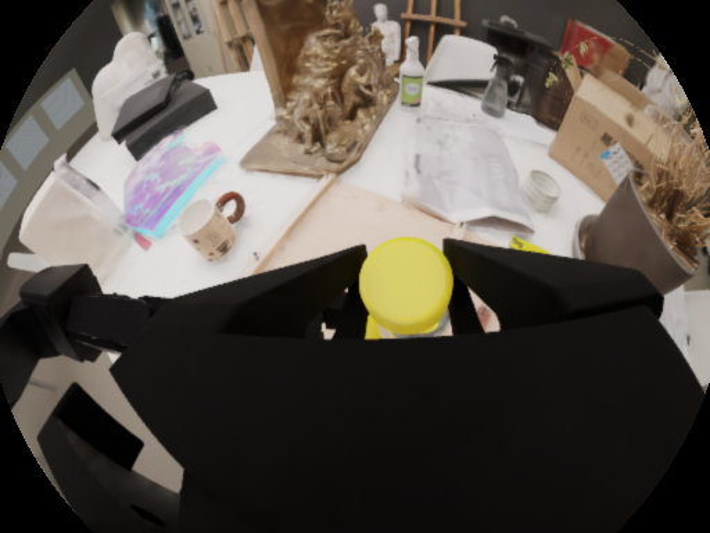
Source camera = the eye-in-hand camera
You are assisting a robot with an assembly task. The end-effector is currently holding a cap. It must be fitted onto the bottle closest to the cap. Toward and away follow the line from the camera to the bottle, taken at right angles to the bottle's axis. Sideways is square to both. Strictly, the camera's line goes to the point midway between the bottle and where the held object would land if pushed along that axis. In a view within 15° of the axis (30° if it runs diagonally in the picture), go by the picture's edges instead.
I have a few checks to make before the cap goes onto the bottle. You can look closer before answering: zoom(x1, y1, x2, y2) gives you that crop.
zoom(340, 210, 500, 370)
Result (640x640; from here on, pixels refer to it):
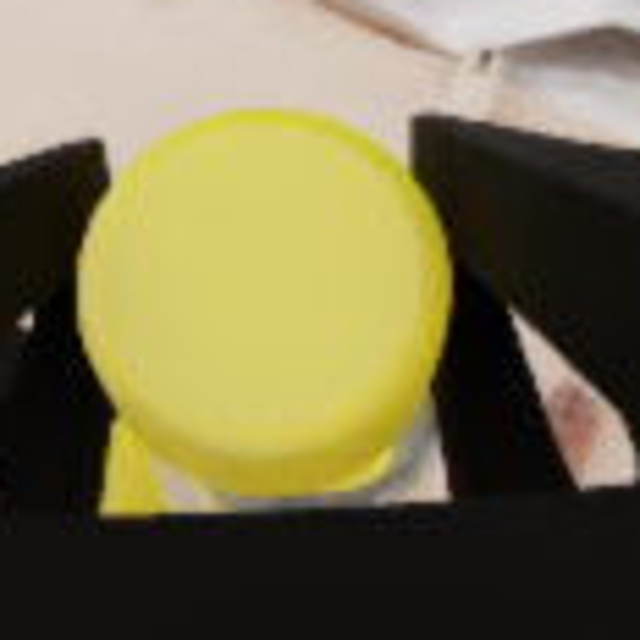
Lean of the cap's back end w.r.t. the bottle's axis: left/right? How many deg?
5° left
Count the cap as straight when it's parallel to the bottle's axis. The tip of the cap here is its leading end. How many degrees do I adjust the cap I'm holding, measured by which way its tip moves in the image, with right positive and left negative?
-5°
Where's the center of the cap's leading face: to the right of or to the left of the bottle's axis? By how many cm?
0.62 cm left
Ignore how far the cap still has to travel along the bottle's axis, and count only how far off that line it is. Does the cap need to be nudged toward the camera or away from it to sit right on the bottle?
Toward it
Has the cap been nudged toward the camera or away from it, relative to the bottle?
Away from it
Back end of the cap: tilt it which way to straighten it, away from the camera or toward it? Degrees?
Away from the camera, 10°
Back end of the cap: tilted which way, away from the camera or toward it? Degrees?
Toward the camera, 10°
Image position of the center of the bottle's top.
(319,381)
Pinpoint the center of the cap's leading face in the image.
(269,331)
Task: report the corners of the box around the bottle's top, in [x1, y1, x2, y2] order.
[189, 263, 445, 510]
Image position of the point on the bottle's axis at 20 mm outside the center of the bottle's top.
(359,295)
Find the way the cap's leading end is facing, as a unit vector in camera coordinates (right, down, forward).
[0.23, 0.35, 0.91]
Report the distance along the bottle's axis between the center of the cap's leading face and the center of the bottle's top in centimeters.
0.44 cm
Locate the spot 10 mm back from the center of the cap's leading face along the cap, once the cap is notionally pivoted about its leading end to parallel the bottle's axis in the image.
(282,286)
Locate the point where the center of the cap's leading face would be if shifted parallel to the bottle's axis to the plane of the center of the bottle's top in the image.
(264,348)
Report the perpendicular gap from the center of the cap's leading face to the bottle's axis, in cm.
0.63
